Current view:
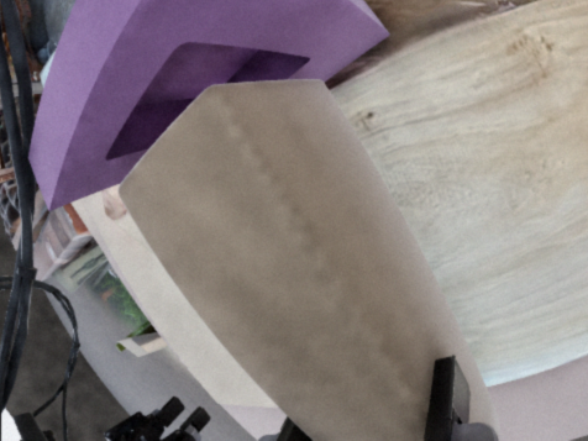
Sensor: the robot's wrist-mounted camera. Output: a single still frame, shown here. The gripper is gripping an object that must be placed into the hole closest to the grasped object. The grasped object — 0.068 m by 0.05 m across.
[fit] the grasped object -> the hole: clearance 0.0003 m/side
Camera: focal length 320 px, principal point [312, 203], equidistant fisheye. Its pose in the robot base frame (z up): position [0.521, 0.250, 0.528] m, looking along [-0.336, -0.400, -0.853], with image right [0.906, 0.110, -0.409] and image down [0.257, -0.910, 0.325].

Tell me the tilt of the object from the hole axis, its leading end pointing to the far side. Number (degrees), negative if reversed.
-4.3
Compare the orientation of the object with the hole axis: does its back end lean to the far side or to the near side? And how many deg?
Far side, 4.3°
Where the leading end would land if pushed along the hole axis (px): [212, 98]
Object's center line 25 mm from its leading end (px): [267, 186]
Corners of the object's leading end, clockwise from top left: [208, 80], [320, 76], [234, 140], [113, 189]
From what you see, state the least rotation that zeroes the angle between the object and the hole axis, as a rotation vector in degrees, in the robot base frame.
[-3, -2, 2]
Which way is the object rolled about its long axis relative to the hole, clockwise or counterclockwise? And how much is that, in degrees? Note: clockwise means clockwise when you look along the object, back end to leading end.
Clockwise, 2.1°
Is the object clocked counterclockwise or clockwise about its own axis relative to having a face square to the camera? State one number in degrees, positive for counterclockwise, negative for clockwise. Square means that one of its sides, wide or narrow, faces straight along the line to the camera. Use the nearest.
34.6
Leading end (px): [226, 121]
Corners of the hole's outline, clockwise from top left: [180, 41], [312, 58], [232, 127], [102, 162]
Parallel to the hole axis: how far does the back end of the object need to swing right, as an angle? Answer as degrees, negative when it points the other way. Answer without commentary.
-0.1
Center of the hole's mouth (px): [215, 99]
